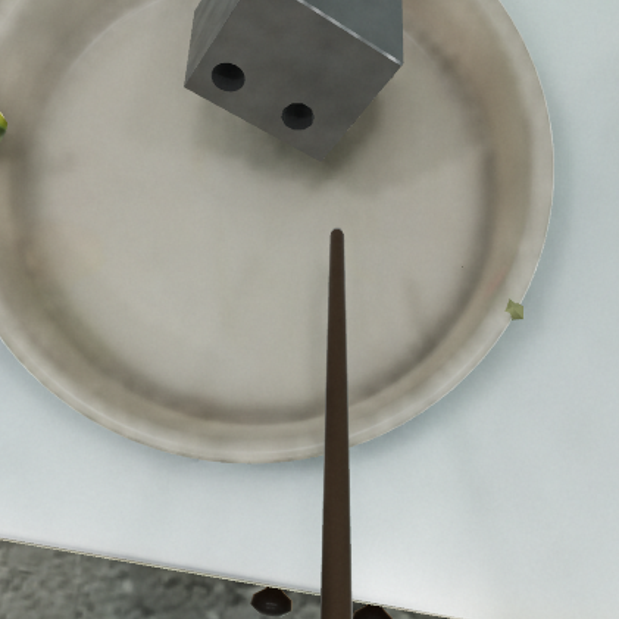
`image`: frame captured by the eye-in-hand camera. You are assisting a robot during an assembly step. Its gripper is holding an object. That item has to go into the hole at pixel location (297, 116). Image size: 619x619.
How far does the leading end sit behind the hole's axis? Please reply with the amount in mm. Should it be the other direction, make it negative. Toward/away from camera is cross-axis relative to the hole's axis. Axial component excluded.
+10
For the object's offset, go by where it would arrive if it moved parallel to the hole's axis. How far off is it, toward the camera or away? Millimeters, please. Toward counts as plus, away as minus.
-10 mm
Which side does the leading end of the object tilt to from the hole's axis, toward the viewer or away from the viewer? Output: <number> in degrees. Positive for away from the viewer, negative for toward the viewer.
+8
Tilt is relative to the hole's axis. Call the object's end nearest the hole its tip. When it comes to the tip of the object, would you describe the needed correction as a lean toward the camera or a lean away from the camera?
Toward
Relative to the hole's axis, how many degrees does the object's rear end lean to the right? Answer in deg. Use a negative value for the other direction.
+1
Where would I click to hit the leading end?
[337, 231]
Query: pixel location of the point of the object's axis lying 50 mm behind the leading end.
[336, 354]
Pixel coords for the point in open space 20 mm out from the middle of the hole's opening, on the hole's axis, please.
[295, 164]
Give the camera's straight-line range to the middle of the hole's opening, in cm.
32.4 cm
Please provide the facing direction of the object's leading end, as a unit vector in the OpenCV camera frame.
[-0.02, -0.79, 0.61]
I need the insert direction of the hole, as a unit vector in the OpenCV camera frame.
[0.00, -0.86, 0.51]
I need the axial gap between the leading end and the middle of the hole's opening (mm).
35 mm
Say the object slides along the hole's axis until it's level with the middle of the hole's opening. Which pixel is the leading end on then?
[339, 146]
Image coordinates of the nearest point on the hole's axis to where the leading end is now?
[293, 203]
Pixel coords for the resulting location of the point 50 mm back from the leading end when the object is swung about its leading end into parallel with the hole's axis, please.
[333, 371]
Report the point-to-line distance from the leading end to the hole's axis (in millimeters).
16 mm
